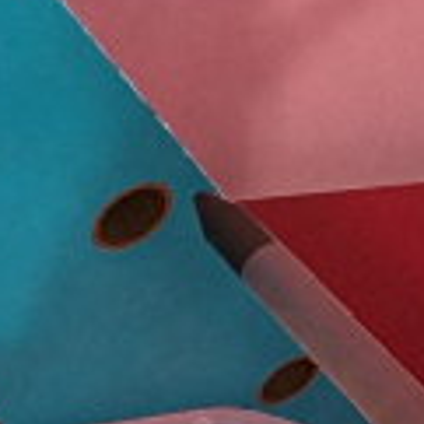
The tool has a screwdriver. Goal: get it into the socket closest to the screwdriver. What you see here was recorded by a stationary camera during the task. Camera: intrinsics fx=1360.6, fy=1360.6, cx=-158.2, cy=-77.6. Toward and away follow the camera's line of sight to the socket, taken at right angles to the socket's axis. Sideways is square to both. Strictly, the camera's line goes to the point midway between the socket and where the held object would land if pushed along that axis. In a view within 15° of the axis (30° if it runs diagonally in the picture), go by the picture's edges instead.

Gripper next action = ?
Tilt the screwdriver's rear end 4 degrees left, pivoting on its leading end. Move the screwdriver 6.2 mm left and 5.6 mm farther from the camera. Then push it straight in.
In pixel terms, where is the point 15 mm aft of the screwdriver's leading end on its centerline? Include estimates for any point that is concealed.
[307, 311]
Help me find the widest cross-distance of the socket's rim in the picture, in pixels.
78
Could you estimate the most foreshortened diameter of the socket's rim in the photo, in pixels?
43
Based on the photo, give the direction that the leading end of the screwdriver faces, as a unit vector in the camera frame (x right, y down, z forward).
[-0.40, -0.49, 0.77]
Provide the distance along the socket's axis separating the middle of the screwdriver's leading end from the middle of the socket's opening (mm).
5.8
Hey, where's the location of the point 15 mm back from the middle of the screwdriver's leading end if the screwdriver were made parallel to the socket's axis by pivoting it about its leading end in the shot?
[299, 321]
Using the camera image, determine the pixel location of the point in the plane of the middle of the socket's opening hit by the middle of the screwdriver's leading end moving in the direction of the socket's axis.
[164, 152]
